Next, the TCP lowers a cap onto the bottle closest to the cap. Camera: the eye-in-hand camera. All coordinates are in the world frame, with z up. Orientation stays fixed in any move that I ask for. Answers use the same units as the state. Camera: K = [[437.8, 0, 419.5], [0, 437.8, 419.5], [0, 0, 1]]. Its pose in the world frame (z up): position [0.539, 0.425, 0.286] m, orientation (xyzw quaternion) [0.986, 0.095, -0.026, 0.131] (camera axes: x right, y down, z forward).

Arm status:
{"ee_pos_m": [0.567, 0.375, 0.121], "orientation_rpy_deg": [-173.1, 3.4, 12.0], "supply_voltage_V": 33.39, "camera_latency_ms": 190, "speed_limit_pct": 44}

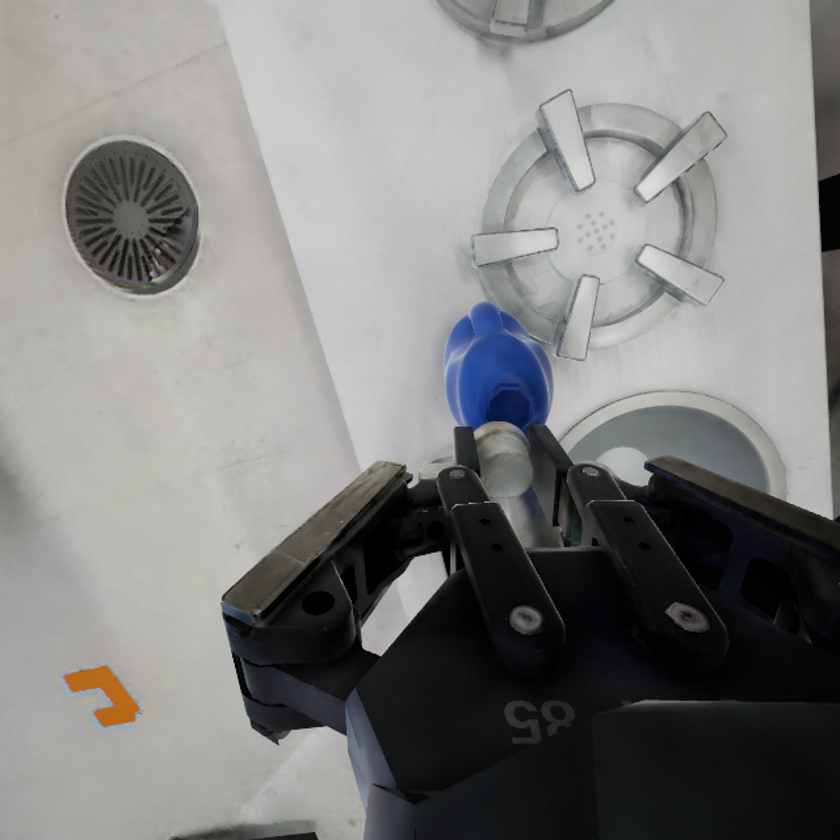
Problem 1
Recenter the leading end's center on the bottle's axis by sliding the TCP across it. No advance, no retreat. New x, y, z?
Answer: [0.569, 0.391, 0.121]
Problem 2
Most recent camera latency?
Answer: 190 ms
